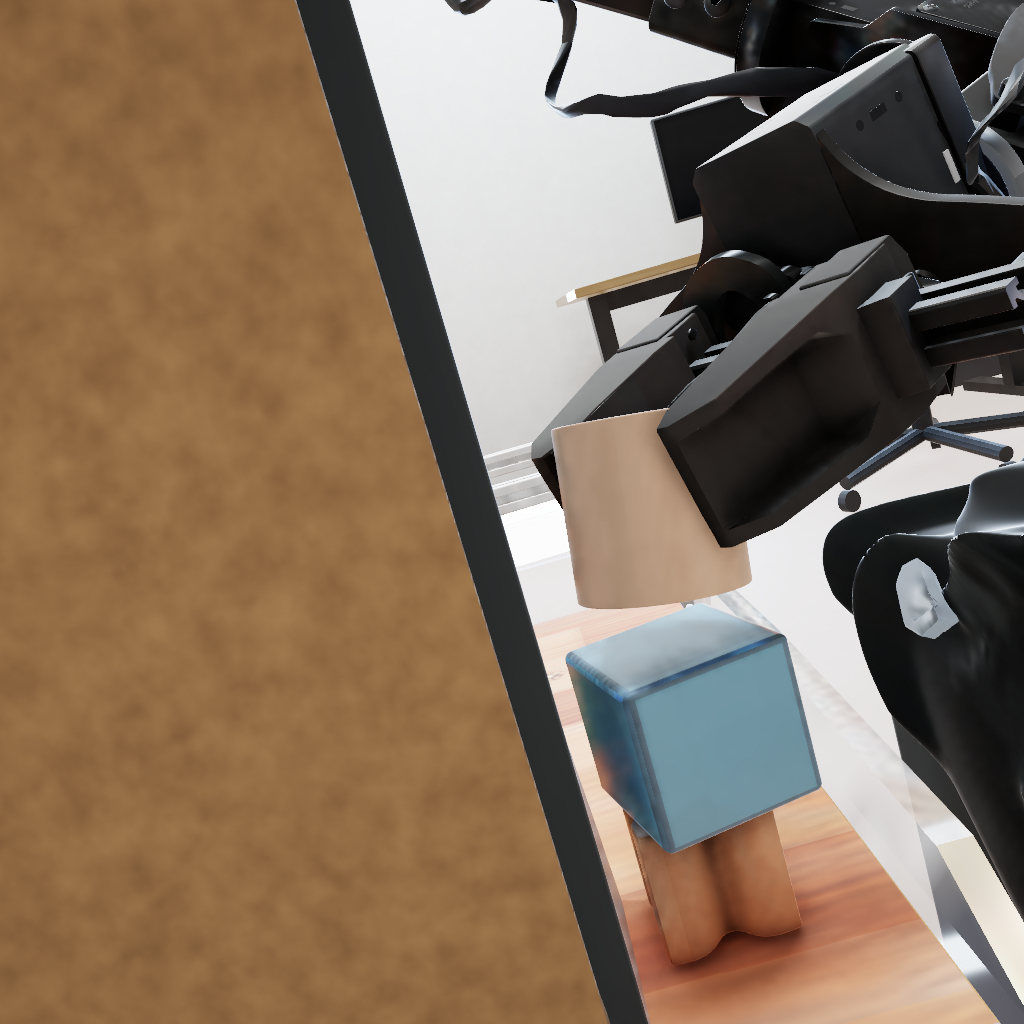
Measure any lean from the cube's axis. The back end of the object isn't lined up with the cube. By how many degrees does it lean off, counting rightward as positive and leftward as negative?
+6°
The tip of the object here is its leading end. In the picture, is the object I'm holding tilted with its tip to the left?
Yes
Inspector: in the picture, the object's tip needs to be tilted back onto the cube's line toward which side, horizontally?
Right
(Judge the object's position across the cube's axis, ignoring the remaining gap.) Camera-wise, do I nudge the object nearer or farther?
farther
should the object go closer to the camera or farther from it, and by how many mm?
farther from the camera, 3.8 mm
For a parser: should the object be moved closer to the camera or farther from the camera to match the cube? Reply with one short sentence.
It should be moved farther from the camera.
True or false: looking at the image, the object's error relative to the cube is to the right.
True
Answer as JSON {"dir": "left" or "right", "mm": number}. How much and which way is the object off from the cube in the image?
{"dir": "right", "mm": 1.7}
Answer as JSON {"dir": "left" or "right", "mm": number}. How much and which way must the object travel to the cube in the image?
{"dir": "left", "mm": 1.7}
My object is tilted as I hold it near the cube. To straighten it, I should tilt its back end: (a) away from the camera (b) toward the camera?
b
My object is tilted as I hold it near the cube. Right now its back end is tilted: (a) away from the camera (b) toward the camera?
a
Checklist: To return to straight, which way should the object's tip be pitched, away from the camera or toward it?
The tip should be pitched 8° away from the camera.
